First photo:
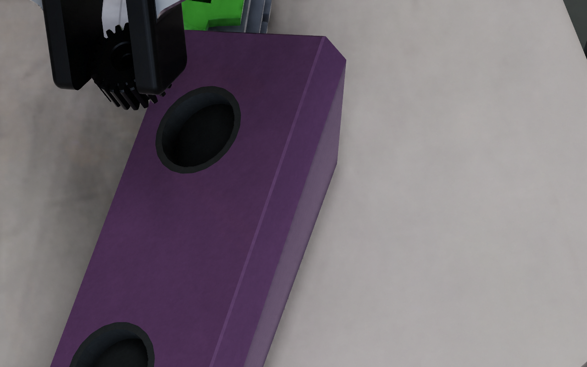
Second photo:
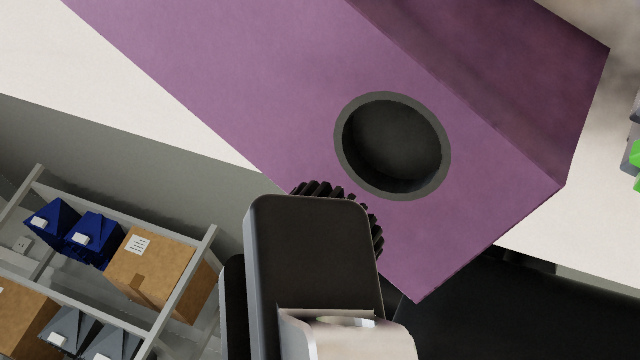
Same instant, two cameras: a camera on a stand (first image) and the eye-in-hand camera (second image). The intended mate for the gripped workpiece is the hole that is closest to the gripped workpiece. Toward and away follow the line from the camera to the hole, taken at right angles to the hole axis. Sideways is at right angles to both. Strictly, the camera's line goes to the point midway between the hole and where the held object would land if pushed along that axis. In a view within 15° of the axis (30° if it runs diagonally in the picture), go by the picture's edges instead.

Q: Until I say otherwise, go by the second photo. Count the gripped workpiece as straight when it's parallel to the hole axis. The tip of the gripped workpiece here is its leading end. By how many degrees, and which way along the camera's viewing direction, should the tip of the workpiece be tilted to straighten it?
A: 12.8° away from the camera
